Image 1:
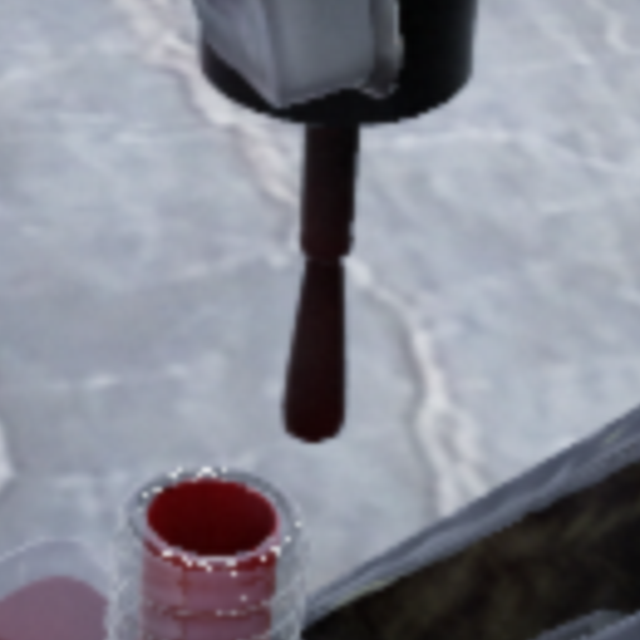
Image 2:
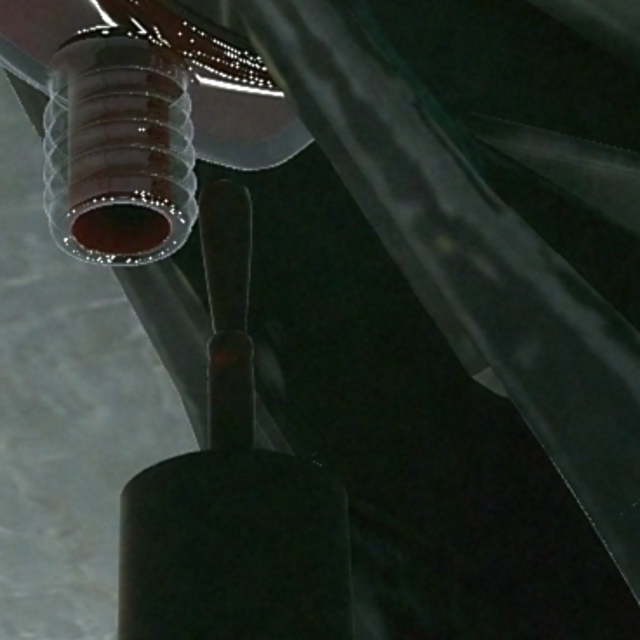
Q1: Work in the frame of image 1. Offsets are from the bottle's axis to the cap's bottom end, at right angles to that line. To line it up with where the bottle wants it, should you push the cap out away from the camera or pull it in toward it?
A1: Pull in
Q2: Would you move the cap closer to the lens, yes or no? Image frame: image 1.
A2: Yes
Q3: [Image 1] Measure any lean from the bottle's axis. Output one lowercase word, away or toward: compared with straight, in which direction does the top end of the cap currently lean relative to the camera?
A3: away
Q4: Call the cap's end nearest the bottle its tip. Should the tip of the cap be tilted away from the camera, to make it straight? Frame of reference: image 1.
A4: Yes
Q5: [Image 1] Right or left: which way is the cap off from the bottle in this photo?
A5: It's off to the right.
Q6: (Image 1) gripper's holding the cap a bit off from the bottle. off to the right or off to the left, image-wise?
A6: to the right
